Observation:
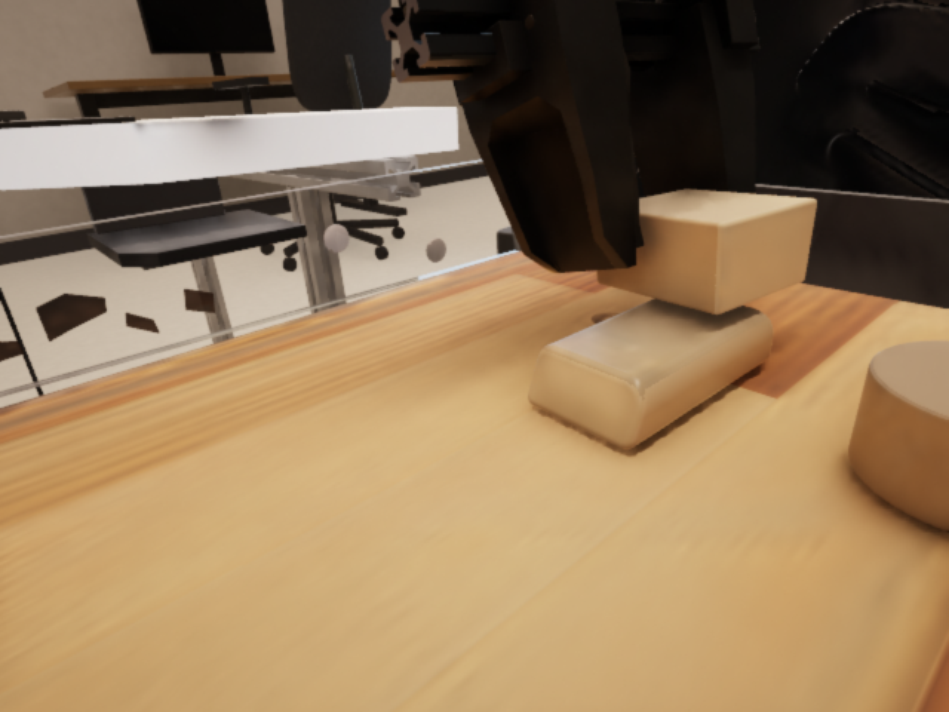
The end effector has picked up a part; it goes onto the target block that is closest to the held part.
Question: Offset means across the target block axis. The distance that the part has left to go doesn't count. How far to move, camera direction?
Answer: 20 mm toward the camera.
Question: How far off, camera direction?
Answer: 20 mm too far from the camera.
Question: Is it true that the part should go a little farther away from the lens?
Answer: No
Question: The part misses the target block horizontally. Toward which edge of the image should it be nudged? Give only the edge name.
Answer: left
